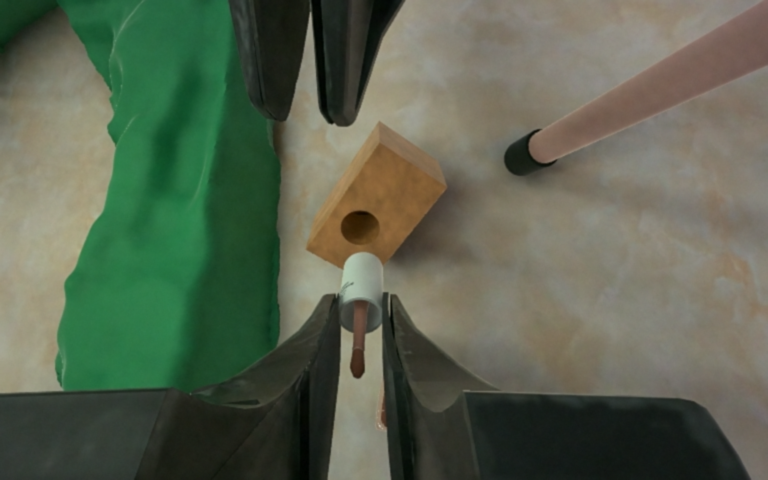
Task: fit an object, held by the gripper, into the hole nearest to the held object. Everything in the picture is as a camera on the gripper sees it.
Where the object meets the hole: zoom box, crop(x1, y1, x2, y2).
crop(260, 150, 460, 350)
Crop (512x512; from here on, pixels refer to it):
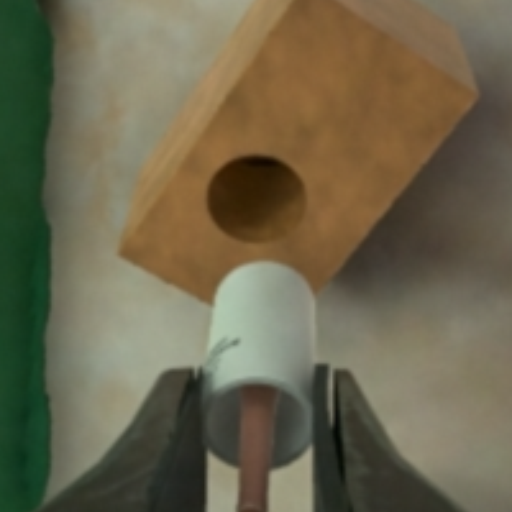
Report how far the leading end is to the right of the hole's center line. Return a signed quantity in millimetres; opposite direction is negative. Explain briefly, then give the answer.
Leading end at (264, 303), hole at (256, 200)
Gap along the axis ≈ 24.8 mm
Pushed straight in, it lands at (268, 224)
Its miss has a component of 13.3 px to the right
Scale that way ≈ 5.75 px/mm
Offset = 13.3 / 5.75 = 2.3 mm
Answer: 2.3
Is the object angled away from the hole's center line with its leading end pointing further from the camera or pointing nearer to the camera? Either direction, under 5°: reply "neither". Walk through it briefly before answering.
If it were straight, the object would be seen about 34° from end-on
It's seen about 31° from end-on
Its rear end leans 34 - 31 = 3° nearer to the camera, so its leading end points further from the camera
Answer: neither
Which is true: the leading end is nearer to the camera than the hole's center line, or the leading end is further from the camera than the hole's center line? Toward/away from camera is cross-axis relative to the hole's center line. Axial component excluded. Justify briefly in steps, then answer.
Leading end at (264, 303), hole at (256, 200)
Gap along the axis ≈ 24.8 mm
Pushed straight in, it lands at (268, 224)
Its miss has a component of 23.1 px further from the camera
Scale that way ≈ 5.02 px/mm
Offset = 23.1 / 5.02 = 4.6 mm
Answer: Further
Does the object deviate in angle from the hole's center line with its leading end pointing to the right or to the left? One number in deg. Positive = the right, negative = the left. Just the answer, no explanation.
0
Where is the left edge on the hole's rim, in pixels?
(206, 197)
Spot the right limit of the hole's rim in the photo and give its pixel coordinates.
(307, 203)
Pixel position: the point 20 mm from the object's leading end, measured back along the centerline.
(260, 376)
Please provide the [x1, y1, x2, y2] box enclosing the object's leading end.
[215, 259, 314, 344]
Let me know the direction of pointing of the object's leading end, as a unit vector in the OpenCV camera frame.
[-0.01, -0.45, 0.89]
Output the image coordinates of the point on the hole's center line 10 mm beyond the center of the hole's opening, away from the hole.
(254, 229)
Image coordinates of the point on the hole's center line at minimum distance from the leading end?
(251, 277)
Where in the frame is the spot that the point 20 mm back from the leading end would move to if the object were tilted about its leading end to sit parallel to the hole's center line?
(261, 383)
